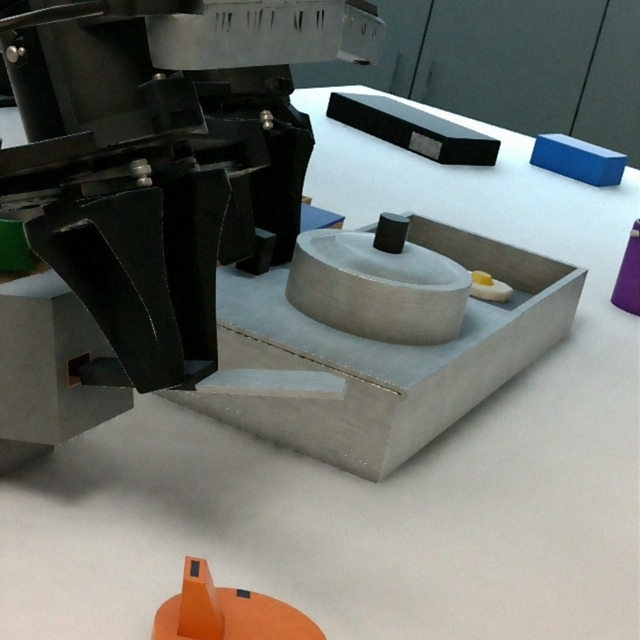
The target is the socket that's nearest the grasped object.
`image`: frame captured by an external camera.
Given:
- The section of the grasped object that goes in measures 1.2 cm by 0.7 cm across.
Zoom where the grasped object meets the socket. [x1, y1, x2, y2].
[30, 300, 160, 430]
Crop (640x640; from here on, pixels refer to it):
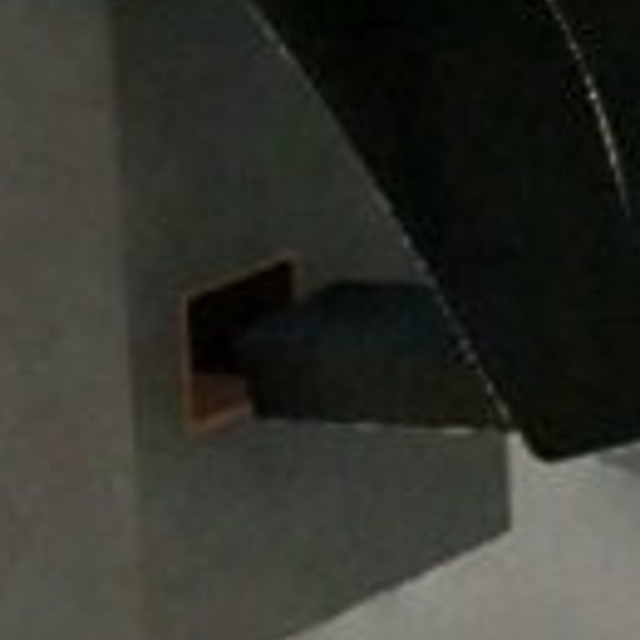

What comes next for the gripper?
Swing the grasped object's back end 2 degrees down in the image and 16 degrees away from the camera, pivoting on its leading end. Twist it 11 degrees clockwise, as seen from its back end. Shift the grasped object 2.2 mm away from the camera. Then guide it straight in.

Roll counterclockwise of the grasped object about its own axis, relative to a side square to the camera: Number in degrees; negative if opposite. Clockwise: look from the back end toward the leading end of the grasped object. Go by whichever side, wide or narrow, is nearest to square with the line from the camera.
26
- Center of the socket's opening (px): (243, 340)
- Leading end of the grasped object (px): (295, 349)
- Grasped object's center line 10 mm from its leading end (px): (382, 353)
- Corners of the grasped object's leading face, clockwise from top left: (228, 339), (336, 278), (361, 359), (253, 421)
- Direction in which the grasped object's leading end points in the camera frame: [-0.78, -0.01, 0.63]
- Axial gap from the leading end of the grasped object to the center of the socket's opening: 6.2 mm
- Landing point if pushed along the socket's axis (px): (227, 342)
